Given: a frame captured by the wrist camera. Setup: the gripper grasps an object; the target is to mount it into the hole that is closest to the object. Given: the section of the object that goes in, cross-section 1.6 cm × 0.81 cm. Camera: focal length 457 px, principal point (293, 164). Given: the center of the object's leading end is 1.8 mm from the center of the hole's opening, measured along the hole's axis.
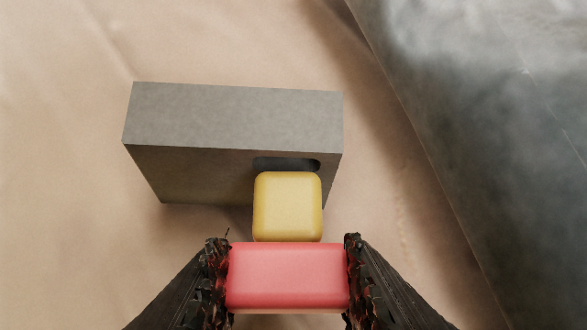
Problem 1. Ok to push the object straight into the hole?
Not yet. Tilt the object's tail end 4 deg to the far side, pivoting on its leading end. Move the object 1.8 mm to the near side. Then guide it straight in.
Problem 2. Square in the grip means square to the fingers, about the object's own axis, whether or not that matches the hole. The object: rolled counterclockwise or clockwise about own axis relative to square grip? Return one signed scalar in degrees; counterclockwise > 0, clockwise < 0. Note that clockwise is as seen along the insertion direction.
-1
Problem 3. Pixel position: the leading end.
(287, 174)
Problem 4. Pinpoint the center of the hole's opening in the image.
(286, 164)
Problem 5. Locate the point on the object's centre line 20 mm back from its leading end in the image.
(287, 254)
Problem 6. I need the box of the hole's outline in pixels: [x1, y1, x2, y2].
[251, 156, 320, 173]
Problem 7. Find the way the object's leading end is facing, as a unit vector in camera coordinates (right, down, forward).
[-0.01, -0.88, 0.47]
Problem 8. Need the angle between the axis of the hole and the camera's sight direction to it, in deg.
66
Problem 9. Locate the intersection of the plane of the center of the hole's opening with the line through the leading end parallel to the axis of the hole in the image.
(287, 167)
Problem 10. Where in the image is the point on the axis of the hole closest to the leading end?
(285, 171)
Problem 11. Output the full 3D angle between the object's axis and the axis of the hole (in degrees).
4
